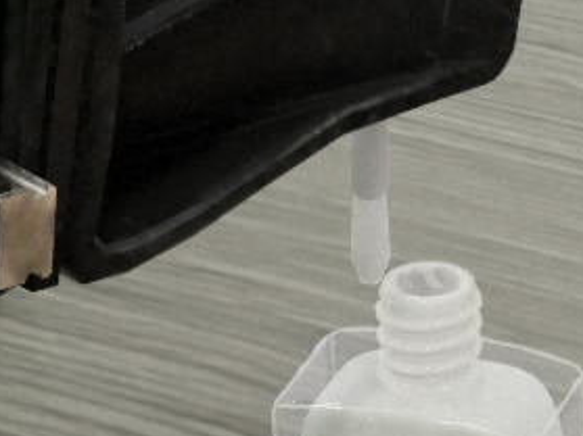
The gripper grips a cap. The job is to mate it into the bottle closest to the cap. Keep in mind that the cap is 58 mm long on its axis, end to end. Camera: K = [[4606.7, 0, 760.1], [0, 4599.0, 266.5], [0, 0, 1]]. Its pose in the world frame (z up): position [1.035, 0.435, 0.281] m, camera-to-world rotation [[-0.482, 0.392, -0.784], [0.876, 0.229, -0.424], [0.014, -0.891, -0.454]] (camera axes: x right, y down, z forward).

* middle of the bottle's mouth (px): [428, 280]
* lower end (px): [370, 279]
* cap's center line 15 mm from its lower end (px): [369, 164]
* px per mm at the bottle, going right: 8.9
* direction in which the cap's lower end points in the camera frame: [-0.03, 0.85, 0.52]

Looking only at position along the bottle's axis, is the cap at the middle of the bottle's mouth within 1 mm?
yes
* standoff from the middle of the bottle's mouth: 0.8 mm
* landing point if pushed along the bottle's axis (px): [371, 286]

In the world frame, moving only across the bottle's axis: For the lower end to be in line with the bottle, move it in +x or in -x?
-x

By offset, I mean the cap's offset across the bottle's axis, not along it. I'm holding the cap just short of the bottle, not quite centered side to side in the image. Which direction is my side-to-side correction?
Rightward.

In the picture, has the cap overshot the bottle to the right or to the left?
It has overshot to the left.

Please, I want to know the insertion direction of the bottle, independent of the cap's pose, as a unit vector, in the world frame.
[0.00, 0.00, -1.00]

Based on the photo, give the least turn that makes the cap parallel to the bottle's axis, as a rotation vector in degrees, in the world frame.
[3, -4, 0]

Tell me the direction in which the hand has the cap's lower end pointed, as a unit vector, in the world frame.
[-0.06, -0.05, -1.00]

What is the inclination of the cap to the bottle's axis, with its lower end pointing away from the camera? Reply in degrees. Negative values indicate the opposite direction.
5

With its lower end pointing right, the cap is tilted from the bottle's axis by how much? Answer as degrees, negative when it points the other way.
-1
